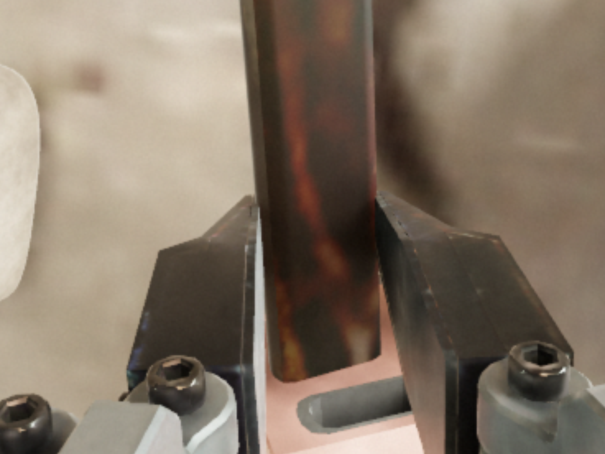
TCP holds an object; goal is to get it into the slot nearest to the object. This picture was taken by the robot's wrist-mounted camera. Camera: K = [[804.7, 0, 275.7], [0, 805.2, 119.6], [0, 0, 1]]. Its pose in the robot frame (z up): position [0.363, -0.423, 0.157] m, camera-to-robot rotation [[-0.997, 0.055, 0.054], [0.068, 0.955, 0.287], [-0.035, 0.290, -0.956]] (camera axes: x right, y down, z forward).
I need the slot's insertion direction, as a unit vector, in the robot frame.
[0.00, 1.00, 0.00]
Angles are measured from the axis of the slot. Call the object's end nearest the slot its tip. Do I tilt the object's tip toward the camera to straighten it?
Yes.
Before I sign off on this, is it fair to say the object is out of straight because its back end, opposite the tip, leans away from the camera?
No
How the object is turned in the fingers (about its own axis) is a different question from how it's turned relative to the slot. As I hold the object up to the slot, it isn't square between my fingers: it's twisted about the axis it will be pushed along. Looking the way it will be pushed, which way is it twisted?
Counterclockwise
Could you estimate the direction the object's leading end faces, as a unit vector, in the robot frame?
[0.01, 1.00, -0.06]
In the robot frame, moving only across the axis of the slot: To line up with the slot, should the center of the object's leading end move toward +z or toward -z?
+z
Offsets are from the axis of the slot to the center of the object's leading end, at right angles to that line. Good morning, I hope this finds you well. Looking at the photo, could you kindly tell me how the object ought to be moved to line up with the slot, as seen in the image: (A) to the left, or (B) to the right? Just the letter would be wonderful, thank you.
B
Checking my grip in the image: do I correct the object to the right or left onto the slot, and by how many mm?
Right, 7.3 mm
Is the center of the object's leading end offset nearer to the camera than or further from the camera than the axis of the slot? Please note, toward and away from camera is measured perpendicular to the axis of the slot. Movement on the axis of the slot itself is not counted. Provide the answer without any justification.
Further
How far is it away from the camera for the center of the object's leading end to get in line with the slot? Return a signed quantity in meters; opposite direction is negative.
-0.0063
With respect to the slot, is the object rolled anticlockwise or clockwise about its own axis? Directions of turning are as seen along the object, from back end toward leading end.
Anticlockwise
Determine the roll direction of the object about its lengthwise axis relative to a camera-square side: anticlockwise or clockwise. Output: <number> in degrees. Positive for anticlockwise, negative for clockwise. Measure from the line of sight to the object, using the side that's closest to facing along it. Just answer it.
21
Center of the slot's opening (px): (370, 402)
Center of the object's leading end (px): (325, 358)
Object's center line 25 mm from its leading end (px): (318, 230)
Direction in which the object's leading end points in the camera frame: [0.06, 0.94, 0.34]
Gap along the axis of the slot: 0.0045 m
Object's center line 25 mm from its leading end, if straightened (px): (317, 226)
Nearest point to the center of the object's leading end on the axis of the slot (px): (370, 379)
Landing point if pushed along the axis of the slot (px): (326, 380)
